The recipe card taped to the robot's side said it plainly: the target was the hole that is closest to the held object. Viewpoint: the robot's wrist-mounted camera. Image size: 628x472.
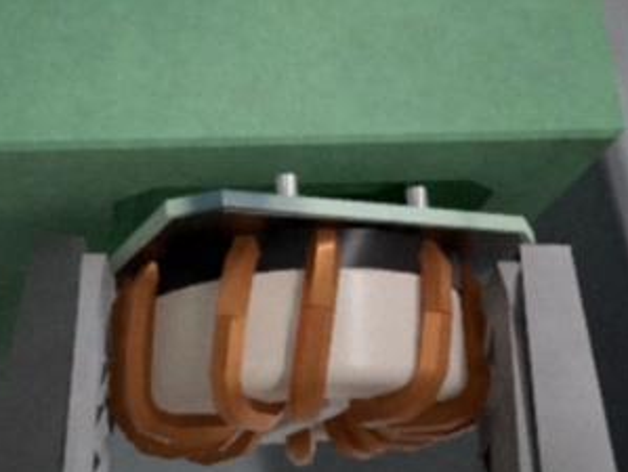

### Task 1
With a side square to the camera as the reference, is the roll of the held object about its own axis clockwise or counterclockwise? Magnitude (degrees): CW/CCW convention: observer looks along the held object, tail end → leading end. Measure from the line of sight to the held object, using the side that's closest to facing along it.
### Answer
26° clockwise

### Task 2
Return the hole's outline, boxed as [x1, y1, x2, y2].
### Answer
[104, 178, 507, 300]

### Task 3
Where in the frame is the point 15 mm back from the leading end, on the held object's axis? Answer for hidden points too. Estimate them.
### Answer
[299, 379]

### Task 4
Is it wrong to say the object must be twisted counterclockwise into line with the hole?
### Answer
No

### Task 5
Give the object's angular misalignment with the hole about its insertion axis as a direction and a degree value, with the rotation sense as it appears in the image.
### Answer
clockwise 16 deg

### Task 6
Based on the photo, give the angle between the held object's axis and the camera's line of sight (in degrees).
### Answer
71

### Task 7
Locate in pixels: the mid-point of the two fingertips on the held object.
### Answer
[298, 292]

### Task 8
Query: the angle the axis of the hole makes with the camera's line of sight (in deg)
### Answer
72

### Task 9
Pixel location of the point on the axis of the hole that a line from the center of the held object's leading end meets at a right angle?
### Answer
[285, 264]

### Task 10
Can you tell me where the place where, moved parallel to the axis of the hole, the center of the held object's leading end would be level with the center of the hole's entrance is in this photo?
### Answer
[286, 208]

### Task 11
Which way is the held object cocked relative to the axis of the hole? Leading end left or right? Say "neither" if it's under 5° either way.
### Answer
neither

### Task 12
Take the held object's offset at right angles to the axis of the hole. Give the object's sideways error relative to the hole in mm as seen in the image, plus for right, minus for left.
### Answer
+0.6 mm

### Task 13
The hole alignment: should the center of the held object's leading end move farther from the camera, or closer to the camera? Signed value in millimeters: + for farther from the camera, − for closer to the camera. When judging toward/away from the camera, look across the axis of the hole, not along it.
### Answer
12.0

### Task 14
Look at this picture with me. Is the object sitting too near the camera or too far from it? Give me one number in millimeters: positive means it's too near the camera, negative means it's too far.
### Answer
+12.0 mm

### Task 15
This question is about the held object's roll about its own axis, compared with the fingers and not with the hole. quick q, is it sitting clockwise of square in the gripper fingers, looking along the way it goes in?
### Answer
yes

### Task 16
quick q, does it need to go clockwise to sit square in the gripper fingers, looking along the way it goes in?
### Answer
no

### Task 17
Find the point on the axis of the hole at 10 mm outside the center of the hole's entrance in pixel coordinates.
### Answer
[291, 336]

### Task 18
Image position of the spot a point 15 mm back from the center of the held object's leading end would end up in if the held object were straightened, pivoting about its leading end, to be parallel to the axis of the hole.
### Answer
[302, 379]

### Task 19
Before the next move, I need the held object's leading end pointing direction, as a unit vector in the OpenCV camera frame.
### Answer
[-0.06, -0.95, 0.32]

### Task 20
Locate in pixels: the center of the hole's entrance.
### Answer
[283, 246]
